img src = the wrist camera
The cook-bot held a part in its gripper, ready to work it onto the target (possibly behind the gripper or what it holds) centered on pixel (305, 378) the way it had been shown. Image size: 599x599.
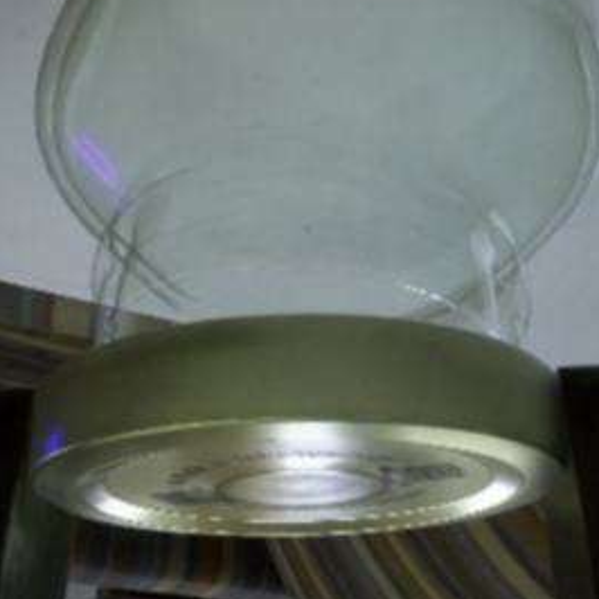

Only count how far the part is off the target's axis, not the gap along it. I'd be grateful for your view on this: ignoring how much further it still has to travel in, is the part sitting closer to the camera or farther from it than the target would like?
closer

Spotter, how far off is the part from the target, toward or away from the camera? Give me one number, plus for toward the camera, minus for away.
+2.6 mm

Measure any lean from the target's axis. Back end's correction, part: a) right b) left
b

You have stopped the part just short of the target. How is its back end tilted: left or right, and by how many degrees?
Right, 5°

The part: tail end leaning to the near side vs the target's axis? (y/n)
No

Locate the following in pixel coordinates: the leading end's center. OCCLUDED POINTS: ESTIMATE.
(299, 411)

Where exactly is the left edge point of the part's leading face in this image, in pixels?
(42, 414)

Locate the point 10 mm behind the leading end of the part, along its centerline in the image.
(300, 488)

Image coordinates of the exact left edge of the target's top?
(93, 362)

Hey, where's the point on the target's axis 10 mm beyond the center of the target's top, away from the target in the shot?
(300, 447)

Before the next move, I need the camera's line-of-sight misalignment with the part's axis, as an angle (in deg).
73

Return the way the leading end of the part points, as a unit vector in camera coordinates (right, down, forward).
[-0.02, -0.92, 0.38]

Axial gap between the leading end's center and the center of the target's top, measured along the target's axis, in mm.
6.2 mm

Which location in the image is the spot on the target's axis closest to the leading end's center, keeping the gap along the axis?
(302, 420)

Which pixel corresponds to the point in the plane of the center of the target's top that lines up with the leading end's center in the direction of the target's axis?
(302, 369)

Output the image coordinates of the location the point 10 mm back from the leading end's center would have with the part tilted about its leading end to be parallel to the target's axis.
(293, 485)
